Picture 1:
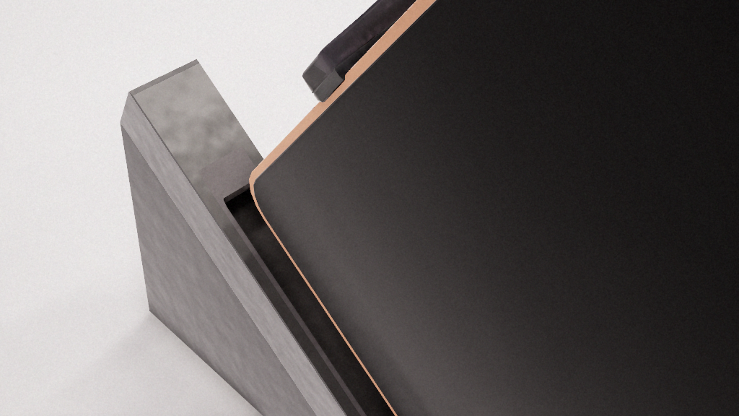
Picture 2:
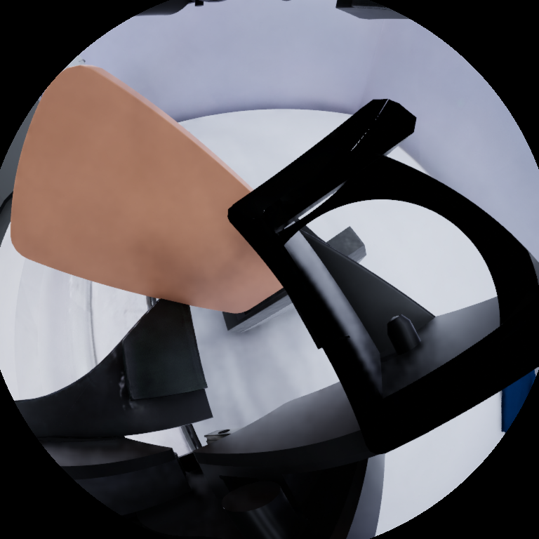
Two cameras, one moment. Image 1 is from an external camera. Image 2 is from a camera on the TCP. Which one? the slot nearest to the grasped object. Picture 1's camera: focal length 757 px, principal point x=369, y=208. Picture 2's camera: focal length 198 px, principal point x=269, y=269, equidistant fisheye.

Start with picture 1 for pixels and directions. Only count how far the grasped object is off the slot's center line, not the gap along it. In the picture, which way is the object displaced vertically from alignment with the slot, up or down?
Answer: Up
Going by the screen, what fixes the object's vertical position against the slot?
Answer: Bring it lower
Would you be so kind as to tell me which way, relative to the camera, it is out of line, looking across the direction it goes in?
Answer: Away from the camera
